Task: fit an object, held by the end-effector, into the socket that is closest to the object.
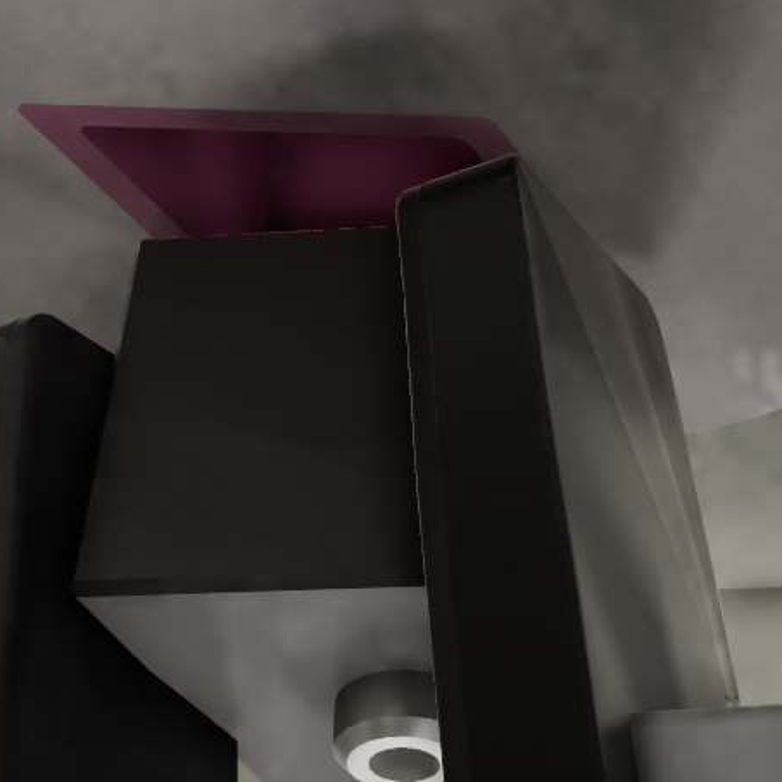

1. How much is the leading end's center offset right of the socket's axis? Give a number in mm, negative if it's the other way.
4

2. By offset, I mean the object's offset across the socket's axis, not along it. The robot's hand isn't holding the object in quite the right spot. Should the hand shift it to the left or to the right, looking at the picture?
It should shift it to the left.

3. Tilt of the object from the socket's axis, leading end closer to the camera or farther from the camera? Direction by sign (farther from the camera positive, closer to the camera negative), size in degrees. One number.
14

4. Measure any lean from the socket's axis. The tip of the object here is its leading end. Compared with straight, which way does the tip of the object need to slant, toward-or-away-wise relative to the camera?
Toward the camera

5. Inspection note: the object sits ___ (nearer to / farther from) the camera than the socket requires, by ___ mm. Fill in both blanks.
Farther from, 1 mm

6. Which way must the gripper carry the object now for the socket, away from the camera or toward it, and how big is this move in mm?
Toward the camera, 1 mm.

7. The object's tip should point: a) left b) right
b

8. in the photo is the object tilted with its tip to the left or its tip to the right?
left
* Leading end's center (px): (404,328)
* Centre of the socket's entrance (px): (354,221)
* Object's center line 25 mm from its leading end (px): (400,691)
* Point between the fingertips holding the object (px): (297,317)
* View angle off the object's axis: 51°
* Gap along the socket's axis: 7 mm
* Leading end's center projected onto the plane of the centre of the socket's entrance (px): (414,237)
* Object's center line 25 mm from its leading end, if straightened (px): (362,727)
